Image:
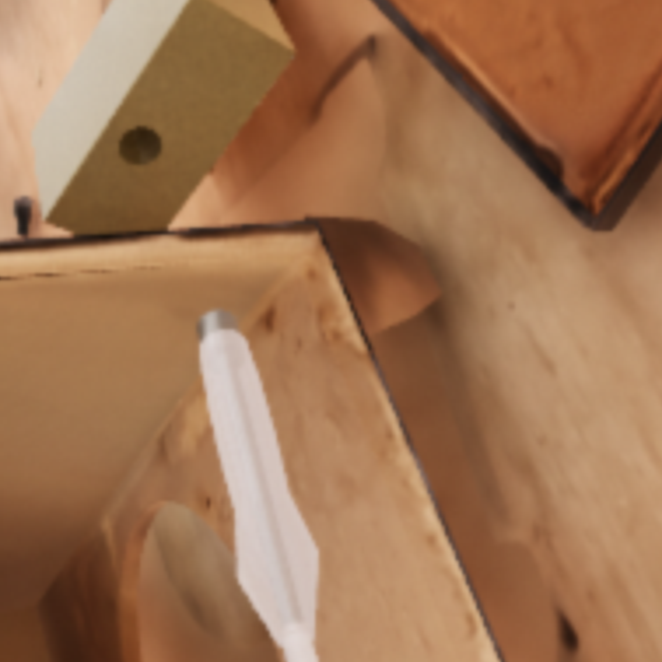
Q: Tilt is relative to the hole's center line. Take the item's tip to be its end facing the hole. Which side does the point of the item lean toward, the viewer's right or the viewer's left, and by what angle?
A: The viewer's right, 2°
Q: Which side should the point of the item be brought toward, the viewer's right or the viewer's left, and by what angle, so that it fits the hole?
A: The viewer's left, 2°
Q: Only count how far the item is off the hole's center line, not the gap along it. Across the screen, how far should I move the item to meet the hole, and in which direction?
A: 5.8 mm to the left
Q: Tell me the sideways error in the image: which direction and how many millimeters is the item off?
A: Right, 5.8 mm
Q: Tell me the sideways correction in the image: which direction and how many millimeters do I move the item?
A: Left, 5.8 mm
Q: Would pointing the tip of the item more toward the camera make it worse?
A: No
